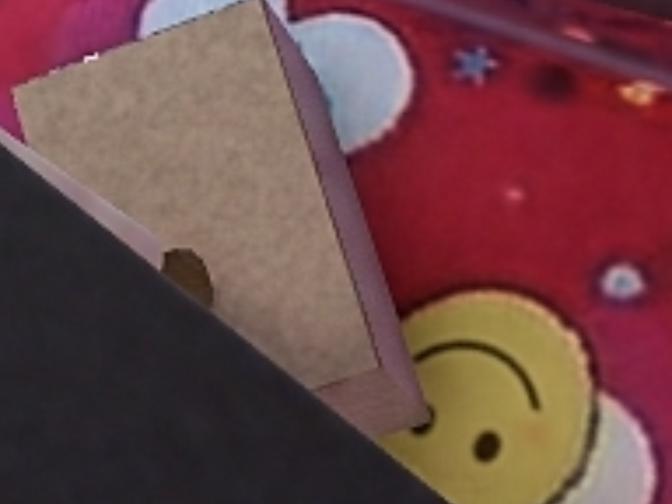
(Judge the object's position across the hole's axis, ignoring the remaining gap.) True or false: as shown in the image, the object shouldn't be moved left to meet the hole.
False

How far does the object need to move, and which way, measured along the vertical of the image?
2.9 mm toward the top

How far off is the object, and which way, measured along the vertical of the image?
2.9 mm toward the bottom

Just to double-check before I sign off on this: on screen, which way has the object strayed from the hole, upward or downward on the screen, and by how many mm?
Downward, 2.9 mm
